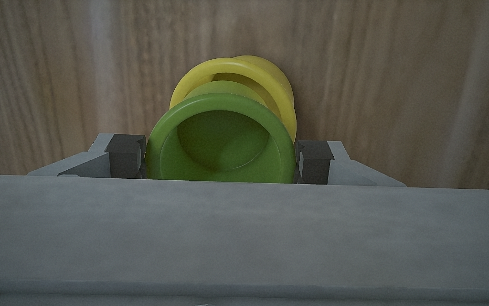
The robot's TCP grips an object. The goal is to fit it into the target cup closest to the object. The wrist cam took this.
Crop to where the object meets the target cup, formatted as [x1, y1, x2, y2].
[100, 0, 310, 210]
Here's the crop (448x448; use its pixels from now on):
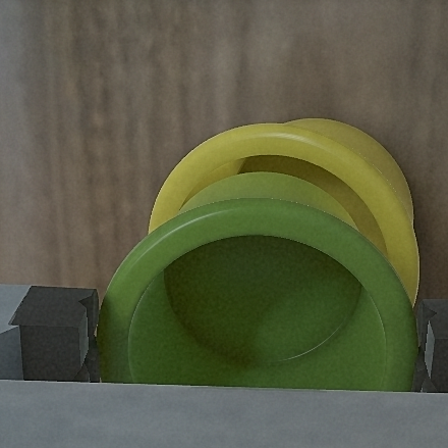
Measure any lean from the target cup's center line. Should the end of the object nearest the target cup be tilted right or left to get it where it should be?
right
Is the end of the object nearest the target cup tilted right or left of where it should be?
left
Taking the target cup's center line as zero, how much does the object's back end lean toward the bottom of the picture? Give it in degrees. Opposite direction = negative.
1
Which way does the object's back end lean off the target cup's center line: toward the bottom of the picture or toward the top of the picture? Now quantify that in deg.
1° down
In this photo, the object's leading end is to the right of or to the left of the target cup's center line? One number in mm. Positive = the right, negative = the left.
-0.4
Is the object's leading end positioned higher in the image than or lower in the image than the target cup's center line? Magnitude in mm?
1.9 mm higher
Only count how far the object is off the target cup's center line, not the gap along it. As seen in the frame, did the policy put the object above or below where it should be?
Above
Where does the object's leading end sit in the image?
(263, 271)
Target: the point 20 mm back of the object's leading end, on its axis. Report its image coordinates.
(260, 315)
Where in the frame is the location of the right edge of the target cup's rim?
(389, 277)
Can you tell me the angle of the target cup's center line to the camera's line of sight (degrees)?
26
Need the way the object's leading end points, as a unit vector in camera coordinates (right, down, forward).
[-0.01, -0.42, 0.91]
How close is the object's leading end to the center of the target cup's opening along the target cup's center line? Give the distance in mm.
7.7 mm
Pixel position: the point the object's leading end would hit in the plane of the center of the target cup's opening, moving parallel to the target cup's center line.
(274, 257)
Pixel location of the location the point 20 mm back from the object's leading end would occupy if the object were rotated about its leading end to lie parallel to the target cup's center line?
(231, 312)
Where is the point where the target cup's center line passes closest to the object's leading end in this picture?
(266, 281)
